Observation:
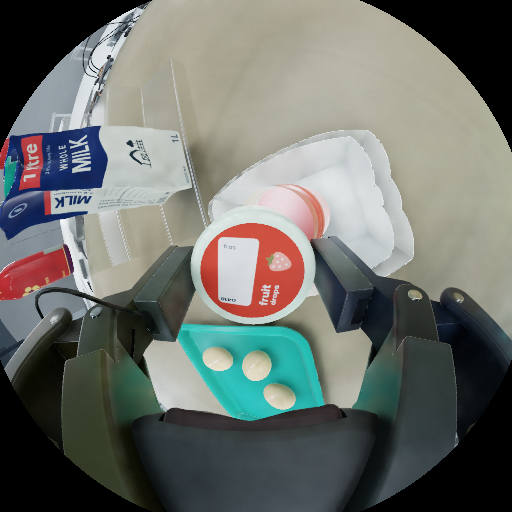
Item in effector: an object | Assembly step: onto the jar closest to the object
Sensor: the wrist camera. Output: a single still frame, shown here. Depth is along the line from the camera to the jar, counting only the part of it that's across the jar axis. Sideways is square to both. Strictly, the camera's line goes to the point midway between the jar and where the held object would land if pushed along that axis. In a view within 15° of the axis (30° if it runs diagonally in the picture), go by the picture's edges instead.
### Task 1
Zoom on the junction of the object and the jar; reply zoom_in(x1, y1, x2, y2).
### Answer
zoom_in(150, 170, 350, 370)
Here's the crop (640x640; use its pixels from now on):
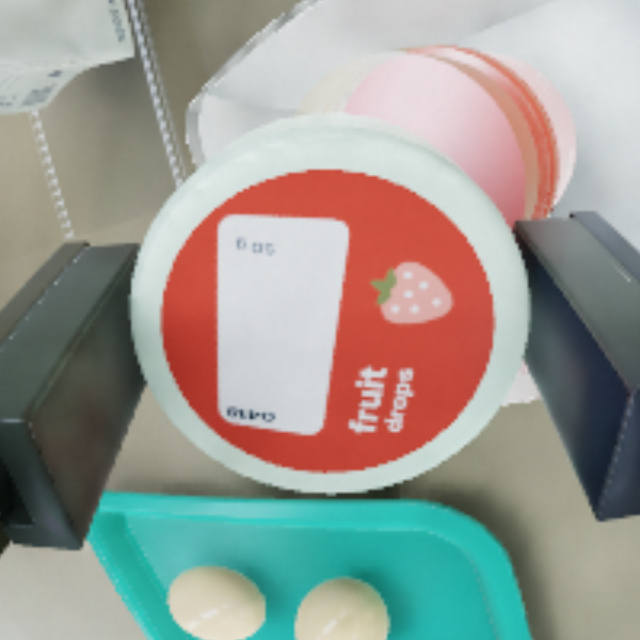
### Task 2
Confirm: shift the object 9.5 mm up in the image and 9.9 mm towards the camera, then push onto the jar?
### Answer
Not yet. Tilt the object's back end 15 degrees up in the image and 22 degrees away from the camera, pivoting on its leading end. Then make that move, and slide it straight on.
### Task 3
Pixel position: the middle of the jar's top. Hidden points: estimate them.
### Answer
(393, 185)
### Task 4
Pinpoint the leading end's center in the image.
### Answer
(330, 290)
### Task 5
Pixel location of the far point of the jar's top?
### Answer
(298, 245)
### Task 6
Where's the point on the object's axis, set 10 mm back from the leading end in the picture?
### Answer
(329, 315)
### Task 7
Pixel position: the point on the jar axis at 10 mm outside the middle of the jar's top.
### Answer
(372, 195)
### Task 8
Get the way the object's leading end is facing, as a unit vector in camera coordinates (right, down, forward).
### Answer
[-0.01, -0.34, 0.94]
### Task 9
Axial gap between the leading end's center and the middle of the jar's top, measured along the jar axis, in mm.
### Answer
20.0 mm
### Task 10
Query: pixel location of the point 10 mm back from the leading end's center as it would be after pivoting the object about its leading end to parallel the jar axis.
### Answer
(299, 312)
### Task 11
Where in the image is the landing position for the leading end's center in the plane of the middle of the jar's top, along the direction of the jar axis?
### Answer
(378, 255)
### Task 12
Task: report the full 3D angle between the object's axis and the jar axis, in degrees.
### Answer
26
